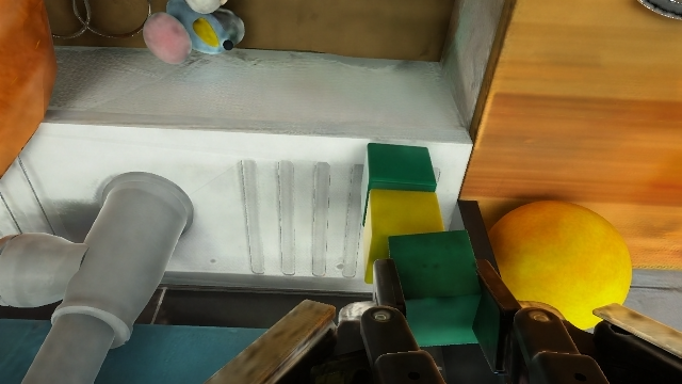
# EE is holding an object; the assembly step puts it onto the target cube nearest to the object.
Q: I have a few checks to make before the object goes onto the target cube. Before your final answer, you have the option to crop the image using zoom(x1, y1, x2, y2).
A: zoom(330, 150, 560, 380)
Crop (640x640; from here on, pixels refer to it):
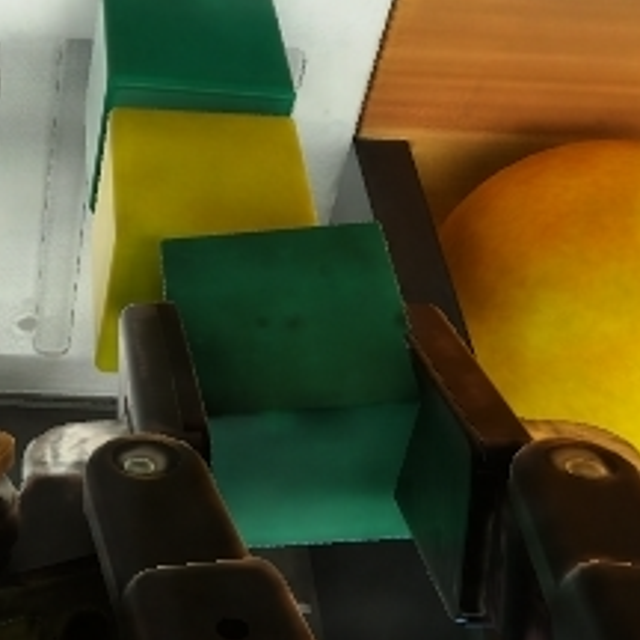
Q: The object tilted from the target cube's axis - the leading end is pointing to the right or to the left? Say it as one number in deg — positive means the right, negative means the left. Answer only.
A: 0.0
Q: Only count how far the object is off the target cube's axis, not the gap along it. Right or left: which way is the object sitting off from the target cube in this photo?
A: right
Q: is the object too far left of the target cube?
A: no
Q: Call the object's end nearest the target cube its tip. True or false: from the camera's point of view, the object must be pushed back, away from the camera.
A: True
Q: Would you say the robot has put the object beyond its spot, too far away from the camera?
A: No
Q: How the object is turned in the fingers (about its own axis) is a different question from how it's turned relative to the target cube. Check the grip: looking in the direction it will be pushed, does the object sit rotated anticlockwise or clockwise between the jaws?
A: It sits rotated anticlockwise between the jaws.
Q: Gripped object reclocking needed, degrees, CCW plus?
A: -6.7°
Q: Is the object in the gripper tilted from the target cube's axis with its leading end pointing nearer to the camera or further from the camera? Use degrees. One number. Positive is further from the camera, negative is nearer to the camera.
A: 0.1
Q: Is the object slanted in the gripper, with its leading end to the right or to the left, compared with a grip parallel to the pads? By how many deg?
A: left, 0.2 deg
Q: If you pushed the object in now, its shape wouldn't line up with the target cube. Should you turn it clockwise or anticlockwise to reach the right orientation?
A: Turn it clockwise.
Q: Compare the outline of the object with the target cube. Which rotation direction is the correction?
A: Clockwise
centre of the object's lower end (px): (269, 300)
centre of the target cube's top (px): (204, 318)
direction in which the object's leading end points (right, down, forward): [0.01, -0.65, 0.76]
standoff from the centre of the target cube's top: 2 mm
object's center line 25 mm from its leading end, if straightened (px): (296, 452)
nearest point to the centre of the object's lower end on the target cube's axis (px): (205, 327)
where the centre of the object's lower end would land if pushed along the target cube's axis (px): (268, 291)
